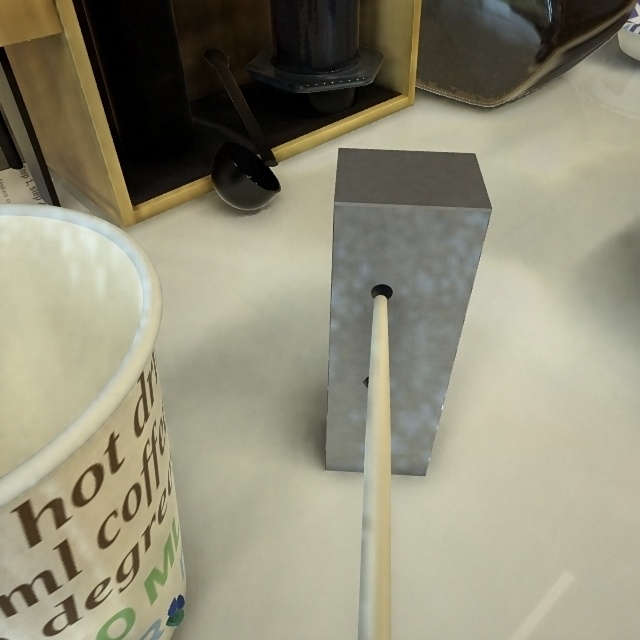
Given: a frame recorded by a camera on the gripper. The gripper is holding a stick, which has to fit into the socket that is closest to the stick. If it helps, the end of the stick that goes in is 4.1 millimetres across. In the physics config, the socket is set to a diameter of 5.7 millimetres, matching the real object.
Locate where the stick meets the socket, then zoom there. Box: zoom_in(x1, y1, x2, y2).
zoom_in(310, 250, 410, 350)
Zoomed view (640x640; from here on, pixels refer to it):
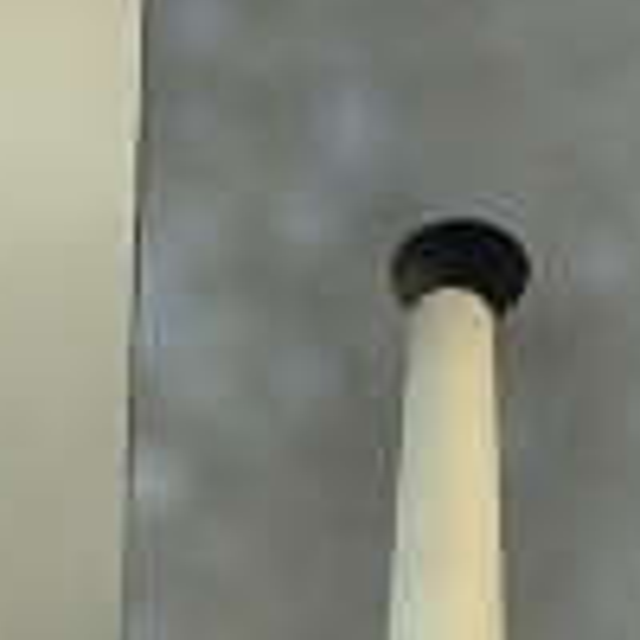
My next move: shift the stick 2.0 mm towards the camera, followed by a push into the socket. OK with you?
Yes. It's already straight, so go ahead.
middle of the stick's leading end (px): (451, 314)
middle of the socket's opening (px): (459, 273)
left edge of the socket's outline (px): (388, 275)
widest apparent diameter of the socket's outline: 141 px
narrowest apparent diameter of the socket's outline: 108 px
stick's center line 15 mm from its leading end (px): (447, 564)
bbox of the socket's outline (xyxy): [389, 218, 530, 326]
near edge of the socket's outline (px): (458, 218)
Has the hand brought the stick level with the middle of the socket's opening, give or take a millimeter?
yes
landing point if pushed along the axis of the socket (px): (451, 311)
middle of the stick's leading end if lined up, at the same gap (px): (459, 276)
